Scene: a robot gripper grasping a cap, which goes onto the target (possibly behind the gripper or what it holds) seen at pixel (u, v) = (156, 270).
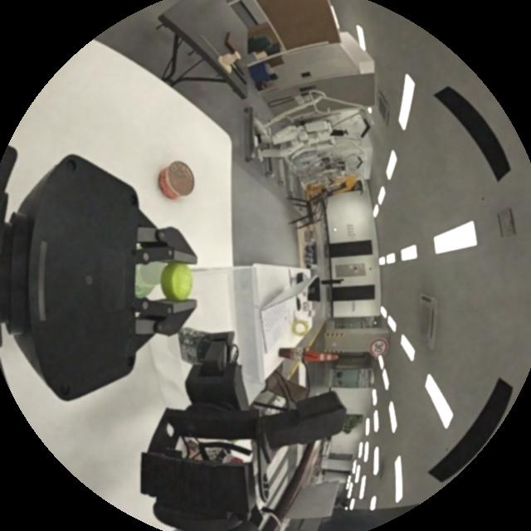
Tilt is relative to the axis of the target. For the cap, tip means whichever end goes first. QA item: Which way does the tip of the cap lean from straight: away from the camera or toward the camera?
The tip leans 14° toward the camera.
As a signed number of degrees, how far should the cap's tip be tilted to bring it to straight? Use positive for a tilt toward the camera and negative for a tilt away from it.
-14°
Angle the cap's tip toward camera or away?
away
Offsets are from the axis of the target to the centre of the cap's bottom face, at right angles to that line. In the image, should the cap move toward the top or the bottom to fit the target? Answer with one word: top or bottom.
top
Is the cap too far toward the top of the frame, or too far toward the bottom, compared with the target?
Too far toward the bottom
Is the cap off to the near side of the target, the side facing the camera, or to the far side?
near
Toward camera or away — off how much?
2.6 mm toward the camera.
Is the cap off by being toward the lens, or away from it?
Toward the lens, 2.6 mm.
